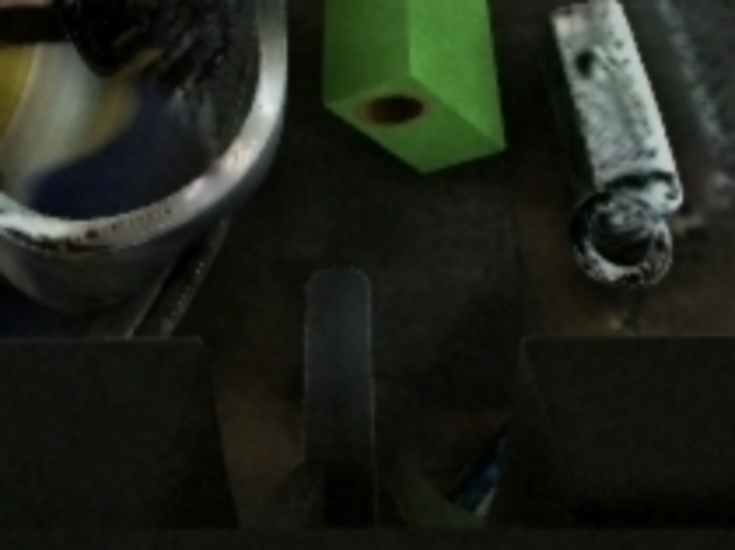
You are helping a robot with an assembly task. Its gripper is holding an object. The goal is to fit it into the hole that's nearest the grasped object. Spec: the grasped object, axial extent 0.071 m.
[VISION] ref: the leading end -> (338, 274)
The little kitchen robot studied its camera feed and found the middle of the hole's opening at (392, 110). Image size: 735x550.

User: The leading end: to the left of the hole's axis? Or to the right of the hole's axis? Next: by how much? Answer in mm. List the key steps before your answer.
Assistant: Leading end at (338, 274), hole at (392, 110)
Gap along the axis ≈ 38.6 mm
Pushed straight in, it lands at (339, 88)
Its miss has a component of 52.1 px to the left
Scale that way ≈ 4.62 px/mm
Offset = 52.1 / 4.62 = 11.3 mm
=> 11.3 mm left
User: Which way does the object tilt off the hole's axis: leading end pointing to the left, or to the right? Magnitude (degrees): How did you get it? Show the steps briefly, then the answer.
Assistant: Leading end at (338, 274)
30 mm back along its center line: (338, 468)
If it were straight, that would be at (336, 466)
The difference has a component of 2.1 px to the right
At about 6.22 px/mm, that's 2.1 / 6.22 = 0.3 mm
Its back end leans asin(0.3 / 30) = 1° that way, so its leading end points to the left
=> 1 deg left
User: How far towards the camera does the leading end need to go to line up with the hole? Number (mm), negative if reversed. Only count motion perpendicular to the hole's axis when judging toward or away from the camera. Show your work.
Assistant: Leading end at (338, 274), hole at (392, 110)
Gap along the axis ≈ 38.6 mm
Pushed straight in, it lands at (339, 88)
Its miss has a component of 22.2 px nearer to the camera
Scale that way ≈ 2.33 px/mm
Offset = 22.2 / 2.33 = 9.5 mm
=> -9.5
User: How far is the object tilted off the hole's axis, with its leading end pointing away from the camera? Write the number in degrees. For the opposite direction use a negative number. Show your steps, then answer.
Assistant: If it were straight, the object would be seen about 71° from end-on
It's seen about 73° from end-on
Its back end leans 73 - 71 = 2° further from the camera, so its leading end points nearer to the camera
=> -2
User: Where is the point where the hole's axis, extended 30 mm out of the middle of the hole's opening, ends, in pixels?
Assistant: (397, 247)
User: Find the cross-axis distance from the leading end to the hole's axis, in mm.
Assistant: 14.8
